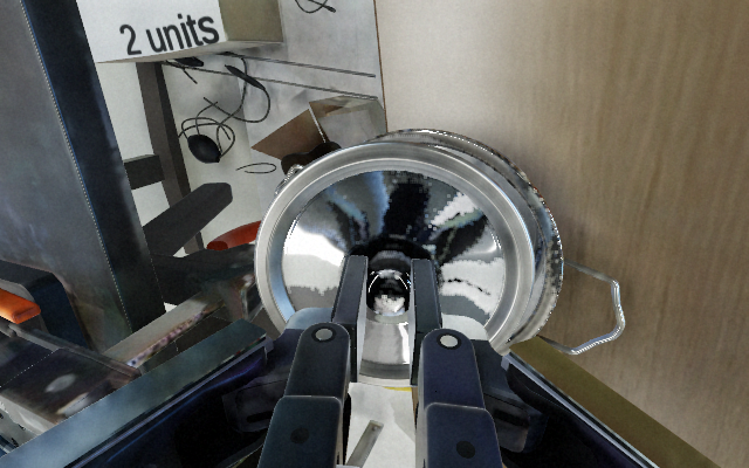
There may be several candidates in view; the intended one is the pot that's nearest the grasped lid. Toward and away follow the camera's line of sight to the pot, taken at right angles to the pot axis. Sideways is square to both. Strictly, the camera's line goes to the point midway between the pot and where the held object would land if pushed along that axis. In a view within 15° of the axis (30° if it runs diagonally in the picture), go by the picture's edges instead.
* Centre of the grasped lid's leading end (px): (390, 277)
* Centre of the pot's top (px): (420, 261)
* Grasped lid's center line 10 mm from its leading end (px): (389, 292)
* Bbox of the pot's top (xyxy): [309, 127, 563, 369]
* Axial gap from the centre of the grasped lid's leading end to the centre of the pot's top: 15.1 mm
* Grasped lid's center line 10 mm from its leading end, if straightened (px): (379, 290)
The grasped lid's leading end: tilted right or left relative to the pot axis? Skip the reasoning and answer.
Left
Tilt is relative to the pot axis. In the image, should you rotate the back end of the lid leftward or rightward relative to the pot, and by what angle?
Leftward, 16°
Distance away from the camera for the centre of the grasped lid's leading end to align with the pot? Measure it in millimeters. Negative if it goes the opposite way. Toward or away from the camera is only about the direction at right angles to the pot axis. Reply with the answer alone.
-3.8
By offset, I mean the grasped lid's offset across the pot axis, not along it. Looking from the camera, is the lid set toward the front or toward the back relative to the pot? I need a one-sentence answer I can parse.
It is set toward the back.
